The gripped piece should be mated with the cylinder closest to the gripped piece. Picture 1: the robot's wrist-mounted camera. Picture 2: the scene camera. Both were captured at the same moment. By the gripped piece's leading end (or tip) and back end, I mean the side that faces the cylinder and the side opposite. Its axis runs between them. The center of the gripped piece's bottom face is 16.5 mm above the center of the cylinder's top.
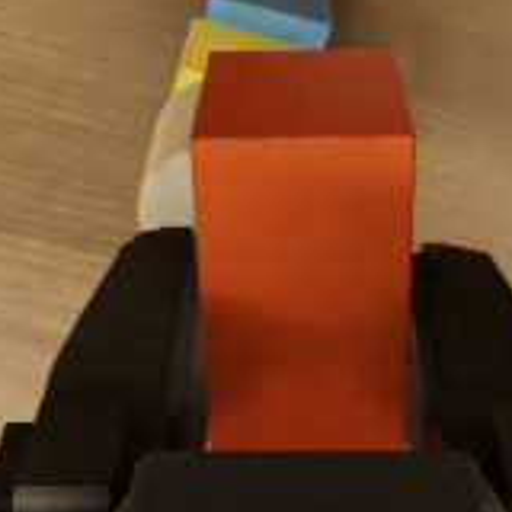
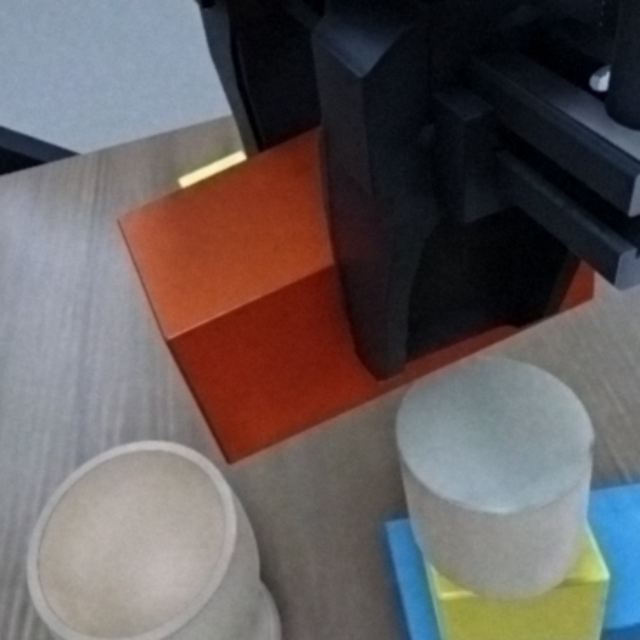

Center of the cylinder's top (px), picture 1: (215, 216)
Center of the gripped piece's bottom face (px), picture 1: (304, 217)
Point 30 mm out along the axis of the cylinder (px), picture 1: (201, 321)
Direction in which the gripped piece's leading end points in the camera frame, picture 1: [0.00, -0.42, 0.91]
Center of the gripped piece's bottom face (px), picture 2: (368, 319)
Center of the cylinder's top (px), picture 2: (489, 427)
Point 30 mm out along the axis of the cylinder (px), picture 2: (484, 299)
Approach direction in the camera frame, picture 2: [0.28, 0.72, 0.64]
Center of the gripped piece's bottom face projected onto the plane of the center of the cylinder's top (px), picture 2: (380, 381)
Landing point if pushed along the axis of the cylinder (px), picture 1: (304, 166)
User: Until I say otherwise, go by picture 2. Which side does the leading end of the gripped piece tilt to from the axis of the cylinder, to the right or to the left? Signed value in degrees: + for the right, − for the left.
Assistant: +1.5
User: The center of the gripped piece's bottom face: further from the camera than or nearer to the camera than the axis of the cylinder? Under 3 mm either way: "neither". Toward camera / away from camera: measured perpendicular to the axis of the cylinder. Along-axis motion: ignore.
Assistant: Further
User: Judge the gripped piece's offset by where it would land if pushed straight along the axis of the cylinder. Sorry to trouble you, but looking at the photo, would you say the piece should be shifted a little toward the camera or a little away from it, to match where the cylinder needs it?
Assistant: toward
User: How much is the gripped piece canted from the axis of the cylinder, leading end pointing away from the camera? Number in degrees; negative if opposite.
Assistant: +0.3
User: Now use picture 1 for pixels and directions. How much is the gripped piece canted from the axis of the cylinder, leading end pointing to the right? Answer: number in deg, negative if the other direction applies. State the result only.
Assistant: -0.2
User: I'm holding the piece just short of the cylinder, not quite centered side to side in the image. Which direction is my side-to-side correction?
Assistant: Leftward.
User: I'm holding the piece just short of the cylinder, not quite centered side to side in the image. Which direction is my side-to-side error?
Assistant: Rightward.
